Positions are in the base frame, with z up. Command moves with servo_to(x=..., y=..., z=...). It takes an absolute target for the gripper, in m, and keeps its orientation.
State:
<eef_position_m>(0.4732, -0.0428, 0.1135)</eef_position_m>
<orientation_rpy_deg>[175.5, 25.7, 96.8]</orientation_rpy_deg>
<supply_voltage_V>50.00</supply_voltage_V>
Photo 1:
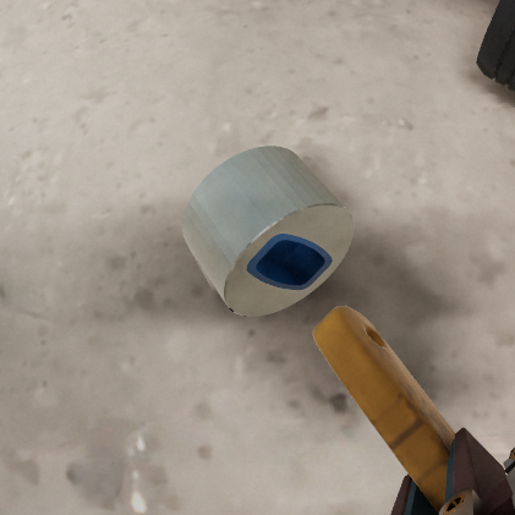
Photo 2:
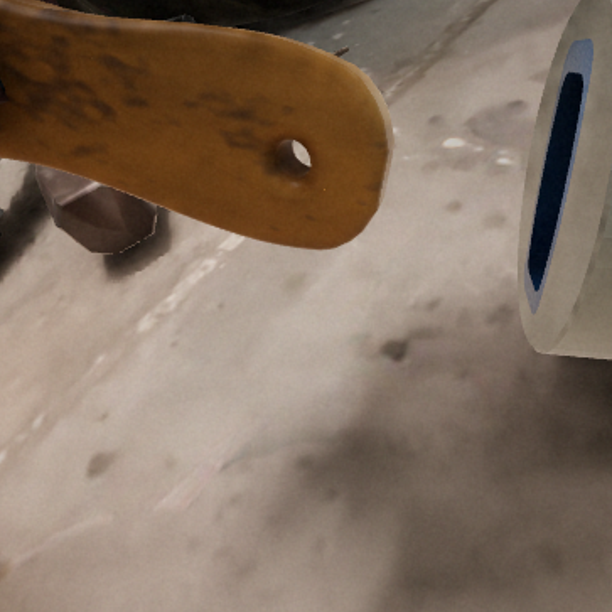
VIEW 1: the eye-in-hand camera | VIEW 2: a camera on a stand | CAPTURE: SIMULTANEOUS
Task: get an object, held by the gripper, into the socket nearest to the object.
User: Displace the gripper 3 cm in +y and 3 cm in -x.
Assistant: servo_to(x=0.4432, y=-0.0128, z=0.1135)
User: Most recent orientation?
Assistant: [175.5, 25.7, 96.8]
